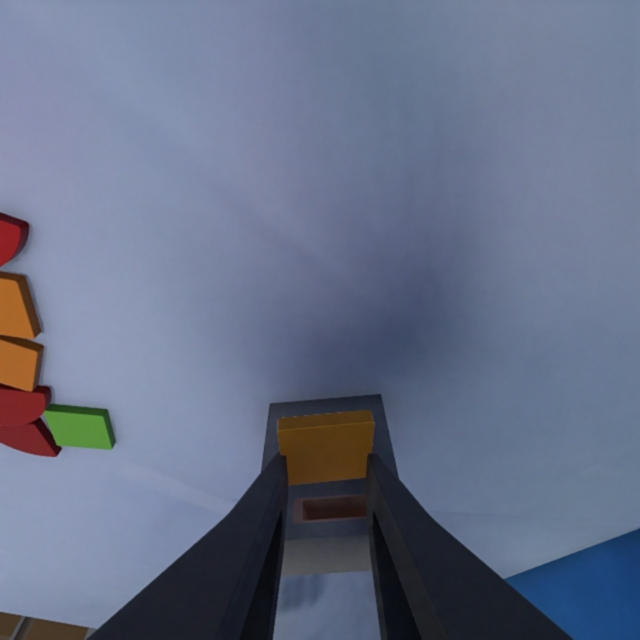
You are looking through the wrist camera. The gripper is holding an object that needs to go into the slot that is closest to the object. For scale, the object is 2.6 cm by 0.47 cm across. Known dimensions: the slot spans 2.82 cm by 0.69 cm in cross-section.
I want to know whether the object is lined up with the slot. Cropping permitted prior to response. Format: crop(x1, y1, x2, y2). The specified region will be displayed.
crop(250, 400, 470, 620)
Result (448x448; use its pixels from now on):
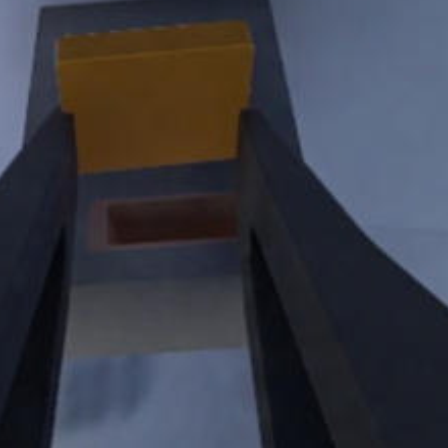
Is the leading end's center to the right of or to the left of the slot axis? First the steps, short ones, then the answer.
Leading end at [156, 152], slot at [189, 218]
Gap along the axis ≈ 21.3 mm
Pushed straight in, it lands at [167, 222]
Its miss has a component of 22.0 px to the left
Scale that way ≈ 5.88 px/mm
Offset = 22.0 / 5.88 = 3.7 mm
Answer: Left
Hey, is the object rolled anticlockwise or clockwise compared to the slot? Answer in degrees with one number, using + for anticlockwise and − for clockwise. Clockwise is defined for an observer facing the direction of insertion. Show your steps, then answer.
Across its leading end, its midline runs from [71, 161] to [240, 144]
Matched to the slot, that would run from [71, 154] to [241, 150]
So it's rolled about 4° anticlockwise
Answer: 4
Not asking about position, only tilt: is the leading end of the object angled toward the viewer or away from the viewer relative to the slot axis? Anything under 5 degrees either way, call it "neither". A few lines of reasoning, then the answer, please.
If it were straight, the object would be seen about 31° from end-on
It's seen about 31° from end-on
Its tail end leans 31 - 31 = 0°
Answer: neither
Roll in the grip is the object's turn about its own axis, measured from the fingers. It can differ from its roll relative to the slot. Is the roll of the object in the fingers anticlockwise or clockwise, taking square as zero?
Anticlockwise
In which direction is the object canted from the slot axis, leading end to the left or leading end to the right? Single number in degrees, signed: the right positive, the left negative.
-5
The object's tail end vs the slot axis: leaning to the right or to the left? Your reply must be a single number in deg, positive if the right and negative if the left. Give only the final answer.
5
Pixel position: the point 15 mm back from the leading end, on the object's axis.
[154, 91]
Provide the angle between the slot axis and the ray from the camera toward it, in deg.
26 degrees
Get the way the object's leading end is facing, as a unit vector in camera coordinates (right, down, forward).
[0.02, 0.82, 0.57]
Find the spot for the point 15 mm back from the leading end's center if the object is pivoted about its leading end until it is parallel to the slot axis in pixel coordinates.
[146, 93]
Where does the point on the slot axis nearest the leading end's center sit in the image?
[180, 148]
